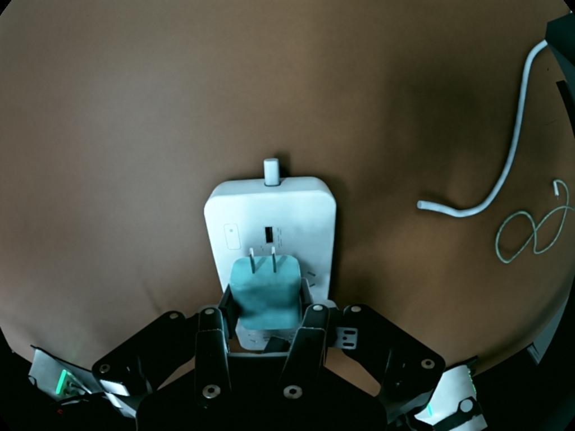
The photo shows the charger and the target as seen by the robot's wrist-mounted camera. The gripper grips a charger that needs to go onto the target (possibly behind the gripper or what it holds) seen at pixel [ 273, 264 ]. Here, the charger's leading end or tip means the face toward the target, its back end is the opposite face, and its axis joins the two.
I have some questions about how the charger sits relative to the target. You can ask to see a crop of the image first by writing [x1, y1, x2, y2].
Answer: [120, 100, 420, 400]
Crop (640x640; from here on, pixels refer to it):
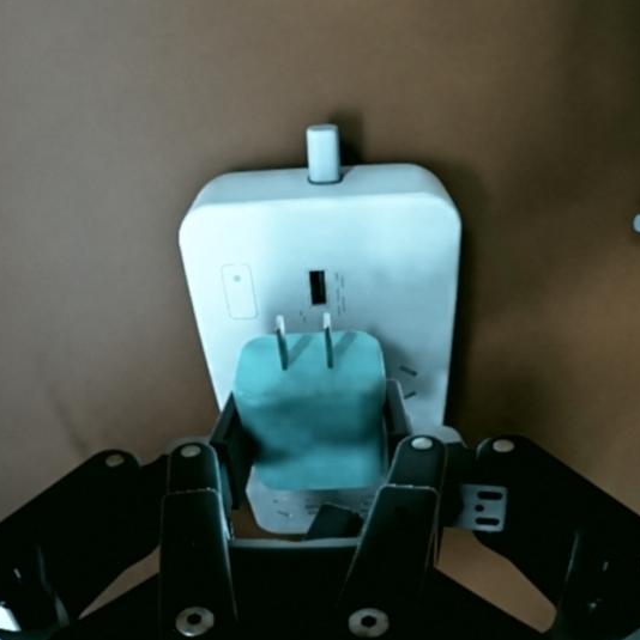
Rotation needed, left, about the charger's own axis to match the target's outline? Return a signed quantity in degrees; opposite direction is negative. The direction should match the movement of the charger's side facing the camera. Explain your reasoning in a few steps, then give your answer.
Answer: Across its leading end, its midline runs from [262, 383] to [368, 378]
Matched to the target, that would run from [262, 383] to [368, 379]
So it's rolled about 0°
Final answer: 0
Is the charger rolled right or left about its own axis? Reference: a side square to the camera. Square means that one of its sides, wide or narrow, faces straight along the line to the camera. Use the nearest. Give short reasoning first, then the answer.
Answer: Across its leading end, its midline runs from [262, 383] to [368, 378]
Square to the camera, that would run from [262, 380] to [367, 382]
So it's rolled about 6° left
Final answer: left
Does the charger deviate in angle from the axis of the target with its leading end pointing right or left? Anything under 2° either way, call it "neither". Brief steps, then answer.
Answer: Leading end at [315, 381]
20 mm back along its center line: [314, 426]
If it were straight, that would be at [314, 426]
The difference has a component of 0.4 px left
At about 3.34 px/mm, that's 0.4 / 3.34 = 0.1 mm
Its back end leans asin(0.1 / 20) = 0° that way
Final answer: neither
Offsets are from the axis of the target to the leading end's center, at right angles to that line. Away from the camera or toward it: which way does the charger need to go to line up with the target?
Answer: toward
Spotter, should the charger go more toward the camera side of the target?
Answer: Yes
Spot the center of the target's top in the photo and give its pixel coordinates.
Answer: [328, 351]
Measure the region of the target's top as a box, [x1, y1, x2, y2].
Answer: [172, 195, 464, 455]
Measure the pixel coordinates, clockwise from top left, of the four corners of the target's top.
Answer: [172, 211], [464, 195], [441, 445], [233, 455]
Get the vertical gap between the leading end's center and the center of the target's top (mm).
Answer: 11.8
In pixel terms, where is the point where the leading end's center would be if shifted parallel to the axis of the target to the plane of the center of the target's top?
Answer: [315, 358]
